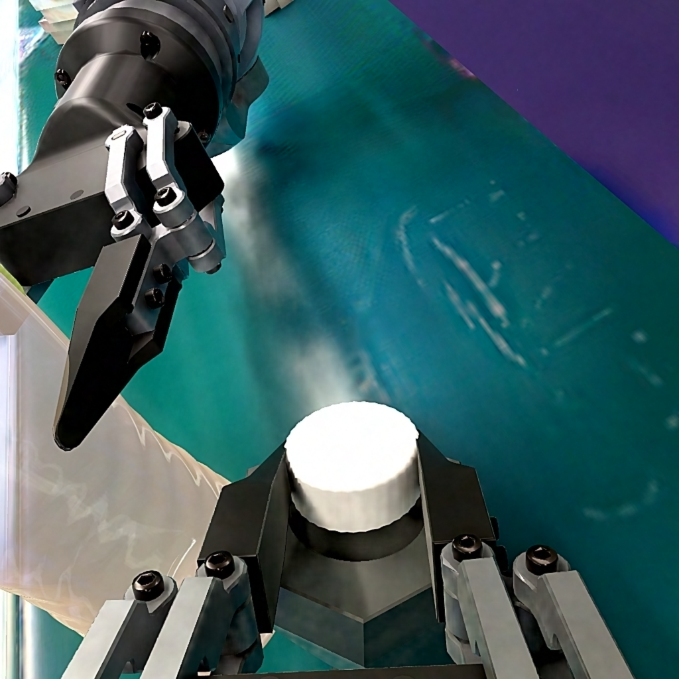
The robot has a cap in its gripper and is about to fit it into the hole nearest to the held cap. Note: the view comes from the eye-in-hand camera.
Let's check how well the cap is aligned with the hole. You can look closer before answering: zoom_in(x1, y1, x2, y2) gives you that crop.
zoom_in(250, 380, 480, 610)
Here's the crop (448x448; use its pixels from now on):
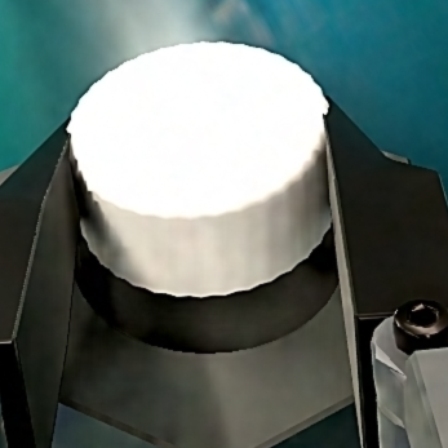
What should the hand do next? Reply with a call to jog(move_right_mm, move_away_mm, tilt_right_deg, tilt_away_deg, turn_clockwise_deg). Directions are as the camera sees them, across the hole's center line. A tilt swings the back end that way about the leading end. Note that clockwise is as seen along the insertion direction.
jog(-0.1, -1.9, 5, 2, 0)
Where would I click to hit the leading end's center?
[207, 200]
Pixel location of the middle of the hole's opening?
[207, 248]
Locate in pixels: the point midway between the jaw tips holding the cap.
[201, 120]
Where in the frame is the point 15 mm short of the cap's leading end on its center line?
[196, 118]
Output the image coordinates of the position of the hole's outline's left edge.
[72, 251]
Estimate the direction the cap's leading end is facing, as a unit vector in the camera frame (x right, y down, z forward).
[0.11, 0.85, 0.51]
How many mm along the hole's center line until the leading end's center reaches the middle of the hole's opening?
7 mm
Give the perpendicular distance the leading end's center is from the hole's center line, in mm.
2 mm
